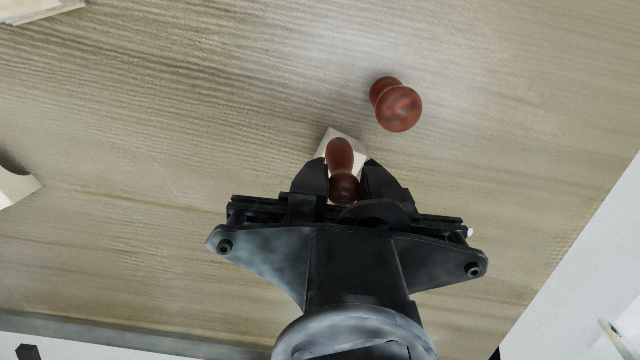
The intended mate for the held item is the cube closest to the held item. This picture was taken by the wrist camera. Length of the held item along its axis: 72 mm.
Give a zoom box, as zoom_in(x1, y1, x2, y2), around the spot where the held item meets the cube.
zoom_in(270, 60, 420, 210)
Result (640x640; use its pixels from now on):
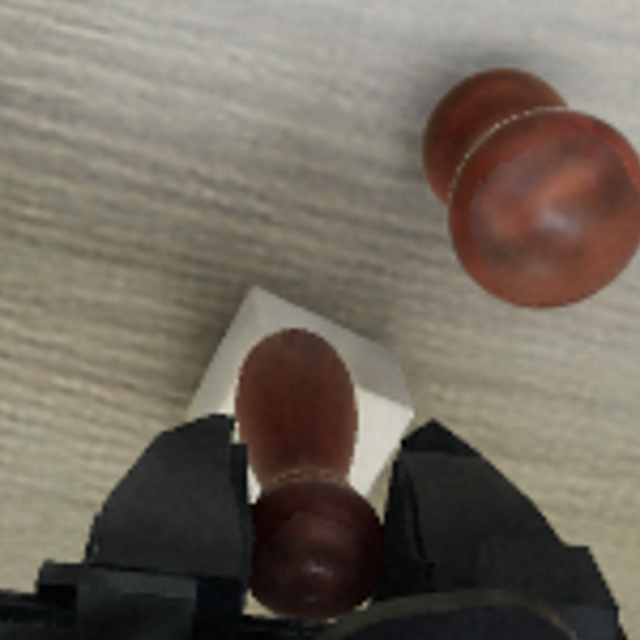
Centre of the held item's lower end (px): (292,376)
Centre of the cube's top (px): (298,447)
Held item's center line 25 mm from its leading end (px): (298,432)
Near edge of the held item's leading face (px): (286,327)
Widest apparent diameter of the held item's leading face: 104 px
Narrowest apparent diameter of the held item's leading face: 98 px
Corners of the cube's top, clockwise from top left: (258,339), (417,413), (336,547), (183,480)
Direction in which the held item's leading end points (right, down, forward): [0.02, -0.42, 0.91]
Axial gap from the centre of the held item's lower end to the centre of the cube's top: 1.7 mm

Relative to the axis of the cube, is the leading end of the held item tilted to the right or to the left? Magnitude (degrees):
Right, 0.1 degrees

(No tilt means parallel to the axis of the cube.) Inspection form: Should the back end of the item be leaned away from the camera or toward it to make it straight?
The back end should be leaned 2.6° away from the camera.

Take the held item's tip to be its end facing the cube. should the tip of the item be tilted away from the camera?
no

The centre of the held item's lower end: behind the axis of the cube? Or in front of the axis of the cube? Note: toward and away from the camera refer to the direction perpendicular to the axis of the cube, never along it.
In front

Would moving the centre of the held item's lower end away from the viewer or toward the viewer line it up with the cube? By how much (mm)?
Away, 13.6 mm
